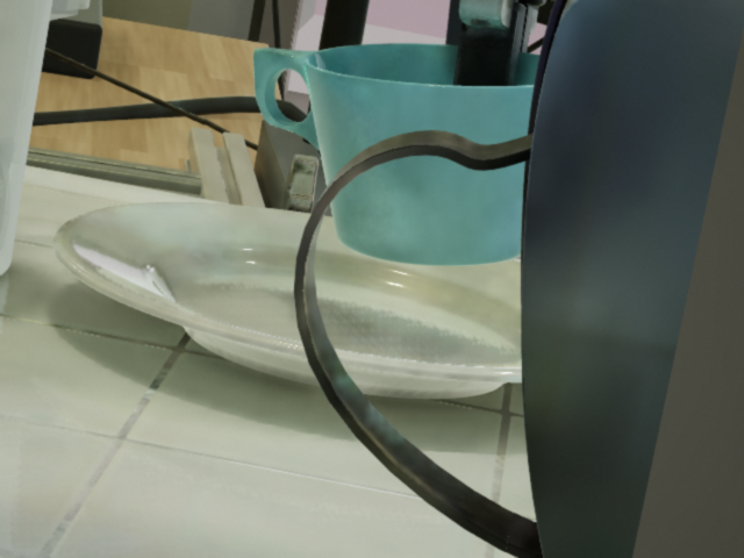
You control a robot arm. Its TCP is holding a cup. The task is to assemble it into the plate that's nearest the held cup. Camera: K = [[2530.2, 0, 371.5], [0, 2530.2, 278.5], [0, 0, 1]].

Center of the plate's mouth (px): [361, 283]
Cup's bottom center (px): [433, 245]
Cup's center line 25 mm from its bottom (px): [438, 176]
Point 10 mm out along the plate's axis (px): [366, 255]
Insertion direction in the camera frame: [-0.17, 0.96, 0.22]
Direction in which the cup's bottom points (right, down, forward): [-0.06, 0.97, 0.24]
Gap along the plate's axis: 15.1 mm
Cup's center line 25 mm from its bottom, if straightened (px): [446, 177]
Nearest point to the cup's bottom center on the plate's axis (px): [368, 241]
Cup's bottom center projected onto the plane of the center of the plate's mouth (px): [425, 286]
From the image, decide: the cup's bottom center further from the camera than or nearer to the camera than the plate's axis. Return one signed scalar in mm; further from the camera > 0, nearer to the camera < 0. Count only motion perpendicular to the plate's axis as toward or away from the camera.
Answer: 12.4
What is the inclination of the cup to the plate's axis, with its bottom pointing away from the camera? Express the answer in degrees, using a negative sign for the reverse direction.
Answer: 1
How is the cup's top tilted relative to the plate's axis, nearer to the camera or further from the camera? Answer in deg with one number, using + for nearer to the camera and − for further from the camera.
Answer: 1
